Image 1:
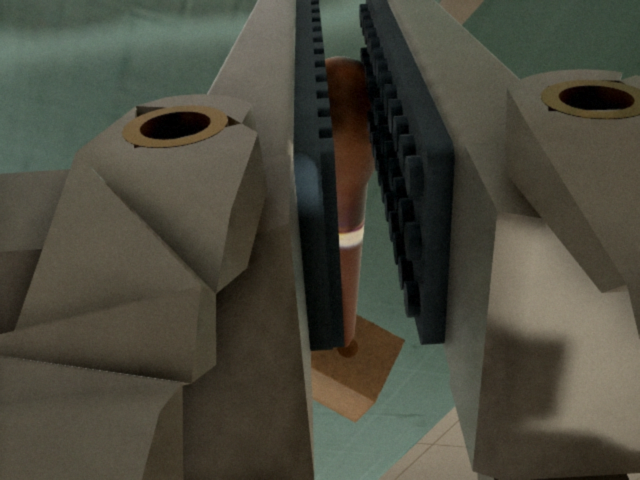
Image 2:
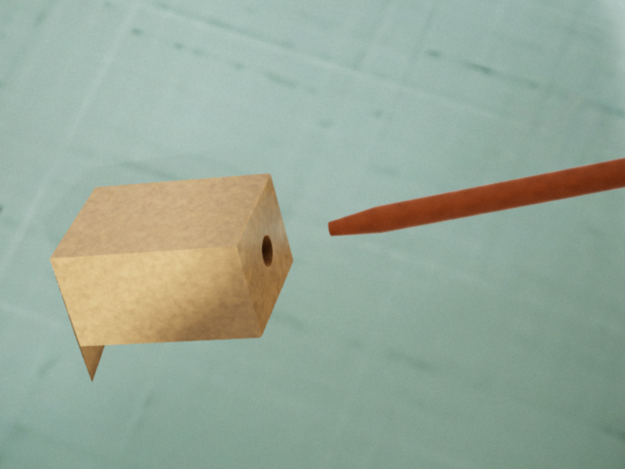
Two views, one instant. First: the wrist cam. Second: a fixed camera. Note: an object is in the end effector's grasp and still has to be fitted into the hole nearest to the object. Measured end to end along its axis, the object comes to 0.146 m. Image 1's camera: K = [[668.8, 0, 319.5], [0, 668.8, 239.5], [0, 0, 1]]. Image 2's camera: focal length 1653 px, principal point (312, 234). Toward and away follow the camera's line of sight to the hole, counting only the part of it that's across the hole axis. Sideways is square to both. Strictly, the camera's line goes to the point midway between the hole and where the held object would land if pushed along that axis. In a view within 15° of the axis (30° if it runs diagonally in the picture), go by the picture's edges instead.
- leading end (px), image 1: (344, 342)
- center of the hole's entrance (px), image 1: (347, 347)
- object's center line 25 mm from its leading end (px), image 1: (343, 321)
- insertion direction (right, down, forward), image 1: [-0.10, 0.40, 0.91]
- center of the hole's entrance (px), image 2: (267, 251)
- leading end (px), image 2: (330, 229)
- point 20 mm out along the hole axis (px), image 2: (346, 245)
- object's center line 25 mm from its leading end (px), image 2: (432, 208)
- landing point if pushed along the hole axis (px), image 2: (265, 233)
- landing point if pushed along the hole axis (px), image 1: (338, 354)
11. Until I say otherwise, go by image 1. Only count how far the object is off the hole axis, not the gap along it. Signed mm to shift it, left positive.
-1.9 mm
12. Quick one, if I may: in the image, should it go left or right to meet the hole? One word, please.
right
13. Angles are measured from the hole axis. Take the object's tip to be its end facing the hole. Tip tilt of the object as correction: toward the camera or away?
As correction, the tip should be tilted 4° toward the camera.
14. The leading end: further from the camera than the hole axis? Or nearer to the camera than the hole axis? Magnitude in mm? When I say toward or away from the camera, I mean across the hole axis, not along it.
3.8 mm nearer
